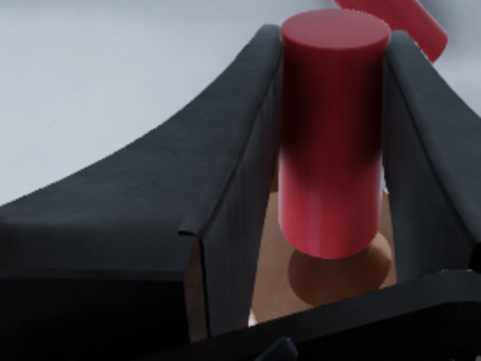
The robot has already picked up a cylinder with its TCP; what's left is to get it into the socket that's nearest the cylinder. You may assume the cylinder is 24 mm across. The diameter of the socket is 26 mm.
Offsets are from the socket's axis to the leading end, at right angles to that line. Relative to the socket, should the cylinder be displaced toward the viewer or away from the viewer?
Away from the viewer
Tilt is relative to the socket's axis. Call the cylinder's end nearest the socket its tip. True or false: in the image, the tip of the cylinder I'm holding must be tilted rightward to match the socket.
True
